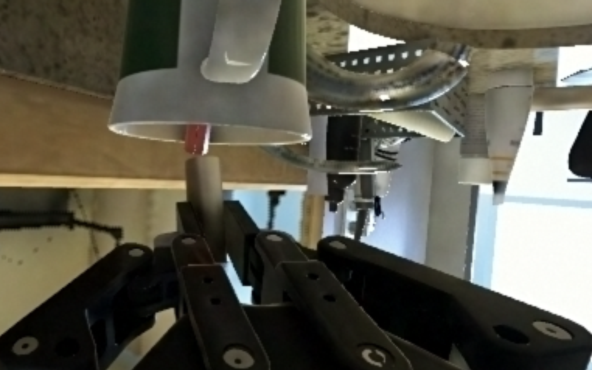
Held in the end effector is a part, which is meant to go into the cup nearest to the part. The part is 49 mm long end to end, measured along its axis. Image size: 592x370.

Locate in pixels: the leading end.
(202, 159)
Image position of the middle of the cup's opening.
(204, 135)
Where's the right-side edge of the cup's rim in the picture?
(301, 140)
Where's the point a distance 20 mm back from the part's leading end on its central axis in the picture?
(205, 200)
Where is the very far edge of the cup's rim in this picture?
(203, 142)
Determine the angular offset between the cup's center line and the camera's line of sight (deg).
84°
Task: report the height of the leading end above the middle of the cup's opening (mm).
11.4 mm
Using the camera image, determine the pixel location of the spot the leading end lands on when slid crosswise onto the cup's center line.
(202, 159)
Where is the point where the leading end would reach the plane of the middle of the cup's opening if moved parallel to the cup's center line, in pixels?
(203, 135)
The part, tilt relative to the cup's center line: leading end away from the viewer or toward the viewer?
Away
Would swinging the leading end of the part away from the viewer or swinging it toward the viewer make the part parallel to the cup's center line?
Toward
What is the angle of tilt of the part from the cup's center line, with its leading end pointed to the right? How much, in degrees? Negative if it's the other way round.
-8
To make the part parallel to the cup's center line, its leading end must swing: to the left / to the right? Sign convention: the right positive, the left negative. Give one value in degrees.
+8
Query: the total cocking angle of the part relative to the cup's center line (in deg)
13°
